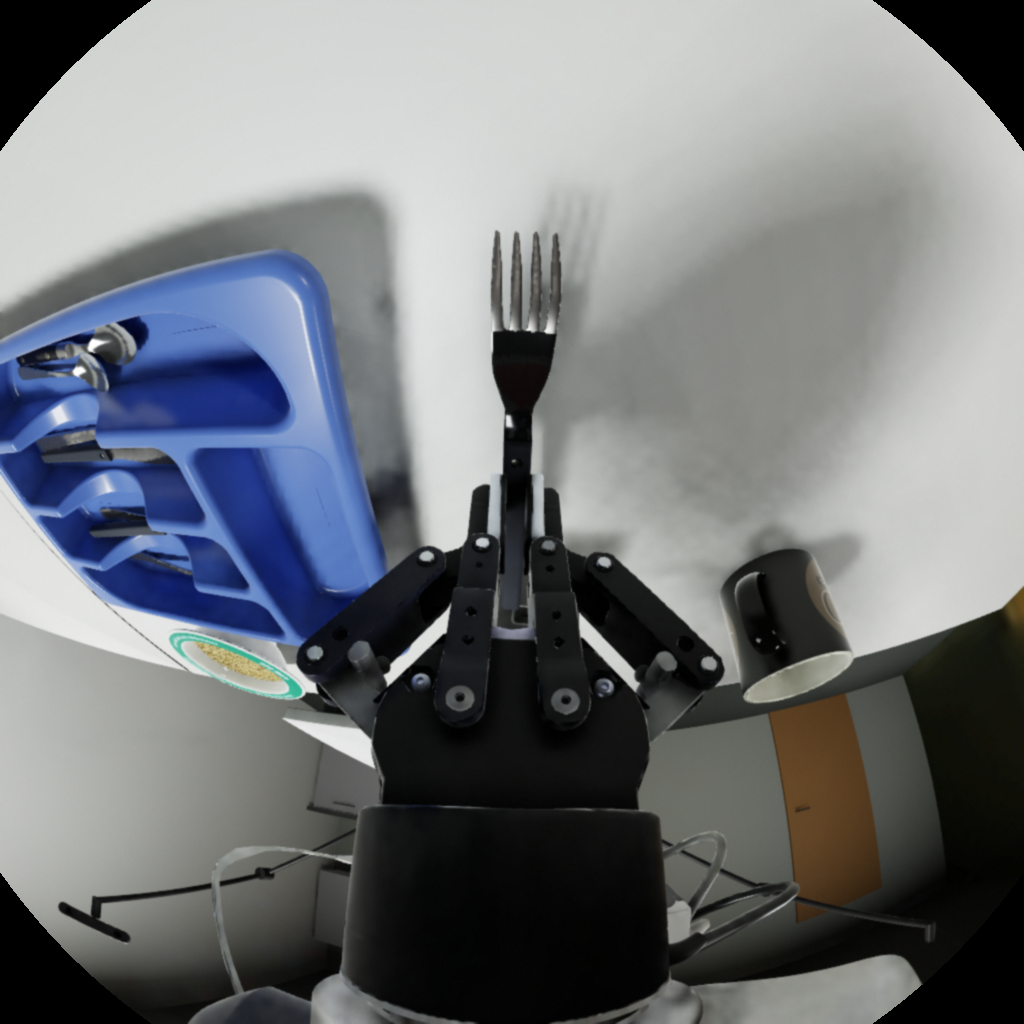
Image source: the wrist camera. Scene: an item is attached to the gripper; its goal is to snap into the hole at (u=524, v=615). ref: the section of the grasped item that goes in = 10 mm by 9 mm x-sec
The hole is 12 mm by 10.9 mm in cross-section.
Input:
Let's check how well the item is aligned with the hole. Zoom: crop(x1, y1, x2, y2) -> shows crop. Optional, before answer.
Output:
crop(460, 540, 560, 640)
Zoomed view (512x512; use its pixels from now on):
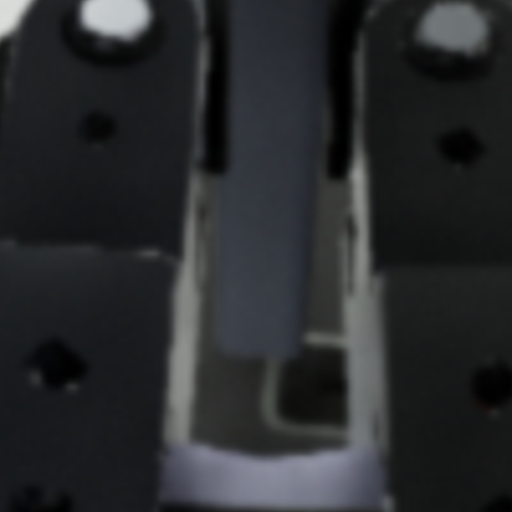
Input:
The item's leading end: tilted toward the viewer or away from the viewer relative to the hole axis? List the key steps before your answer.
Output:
Leading end at (261, 329)
30 mm back along its center line: (269, 159)
If it were straight, that would be at (269, 176)
The difference has a component of 17.4 px away from the viewer
At about 8.09 px/mm, that's 17.4 / 8.09 = 2.2 mm
Its tail end leans asin(2.2 / 30) = 4° that way, so its leading end points toward the viewer
=> Toward
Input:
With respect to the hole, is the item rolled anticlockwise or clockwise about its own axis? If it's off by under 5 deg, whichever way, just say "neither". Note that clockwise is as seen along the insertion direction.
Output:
neither
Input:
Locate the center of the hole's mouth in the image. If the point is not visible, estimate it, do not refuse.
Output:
(328, 385)
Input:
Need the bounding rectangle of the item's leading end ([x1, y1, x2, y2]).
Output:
[214, 294, 308, 363]
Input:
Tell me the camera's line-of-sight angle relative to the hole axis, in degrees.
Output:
30
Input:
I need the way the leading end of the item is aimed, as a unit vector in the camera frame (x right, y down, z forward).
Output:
[-0.03, 0.73, 0.68]
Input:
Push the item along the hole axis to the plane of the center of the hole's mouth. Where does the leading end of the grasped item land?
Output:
(259, 370)
